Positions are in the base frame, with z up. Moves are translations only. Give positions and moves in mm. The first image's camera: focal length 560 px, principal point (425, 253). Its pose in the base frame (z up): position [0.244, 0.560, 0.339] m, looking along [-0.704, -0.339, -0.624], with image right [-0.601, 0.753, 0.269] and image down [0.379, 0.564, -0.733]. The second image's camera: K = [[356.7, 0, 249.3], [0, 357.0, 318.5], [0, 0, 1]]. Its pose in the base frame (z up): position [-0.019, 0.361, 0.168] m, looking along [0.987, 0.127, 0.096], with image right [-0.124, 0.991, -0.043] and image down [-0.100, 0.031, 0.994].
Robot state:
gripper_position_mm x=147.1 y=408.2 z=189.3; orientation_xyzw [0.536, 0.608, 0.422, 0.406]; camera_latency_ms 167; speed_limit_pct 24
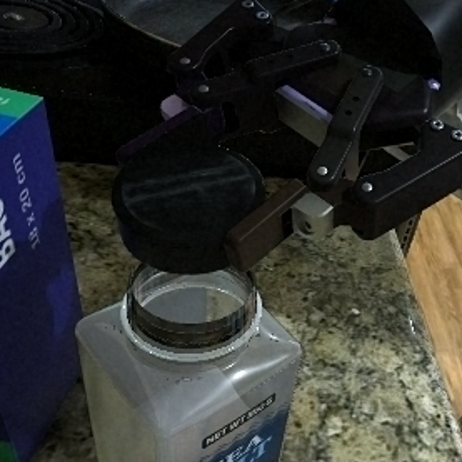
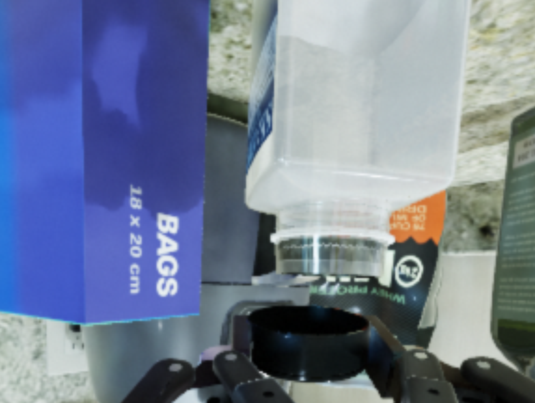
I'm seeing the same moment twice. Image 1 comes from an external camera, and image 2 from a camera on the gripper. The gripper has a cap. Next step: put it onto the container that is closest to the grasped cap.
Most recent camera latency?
167 ms
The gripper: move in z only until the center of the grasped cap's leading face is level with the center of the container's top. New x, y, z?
x=147.1 y=408.2 z=169.7
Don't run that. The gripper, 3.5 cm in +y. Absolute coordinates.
x=147.1 y=443.2 z=189.3
